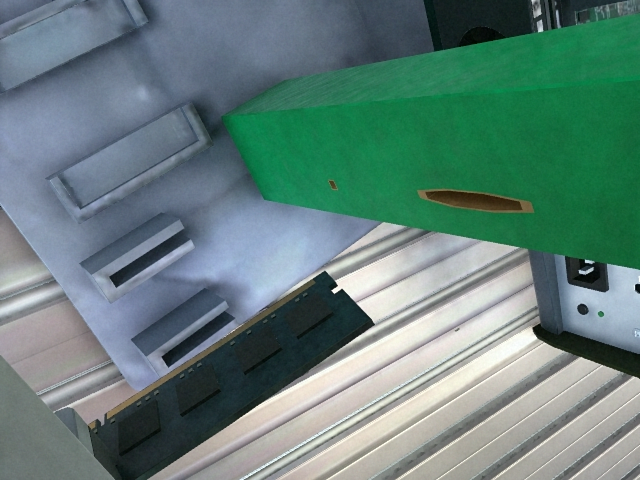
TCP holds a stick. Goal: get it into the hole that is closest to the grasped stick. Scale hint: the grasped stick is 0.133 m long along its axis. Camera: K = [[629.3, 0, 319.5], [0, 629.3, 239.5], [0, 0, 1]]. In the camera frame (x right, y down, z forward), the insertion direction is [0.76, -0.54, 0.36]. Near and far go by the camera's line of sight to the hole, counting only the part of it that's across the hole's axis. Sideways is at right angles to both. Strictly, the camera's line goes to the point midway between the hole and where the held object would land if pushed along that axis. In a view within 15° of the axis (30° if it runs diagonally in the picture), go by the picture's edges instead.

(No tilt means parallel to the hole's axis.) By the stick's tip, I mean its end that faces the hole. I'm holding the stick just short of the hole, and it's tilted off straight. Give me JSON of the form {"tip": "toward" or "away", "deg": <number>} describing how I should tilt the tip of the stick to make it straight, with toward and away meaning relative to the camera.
{"tip": "away", "deg": 14}
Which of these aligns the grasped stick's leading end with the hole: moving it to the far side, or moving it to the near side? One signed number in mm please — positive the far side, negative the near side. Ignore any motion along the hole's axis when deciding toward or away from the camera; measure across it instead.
-2.5
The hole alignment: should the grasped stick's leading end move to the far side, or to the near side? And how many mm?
2.5 mm to the near side
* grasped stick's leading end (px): [347, 294]
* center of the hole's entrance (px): [469, 200]
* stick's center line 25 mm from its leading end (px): [251, 357]
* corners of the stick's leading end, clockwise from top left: [325, 270], [371, 318], [375, 323], [328, 275]
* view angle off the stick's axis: 84°
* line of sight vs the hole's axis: 56°
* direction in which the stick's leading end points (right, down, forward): [0.83, -0.54, 0.11]
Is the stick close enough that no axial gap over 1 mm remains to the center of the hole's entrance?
no
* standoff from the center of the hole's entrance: 38.3 mm
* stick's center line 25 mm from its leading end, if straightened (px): [257, 363]
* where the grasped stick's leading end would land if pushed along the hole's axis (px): [465, 204]
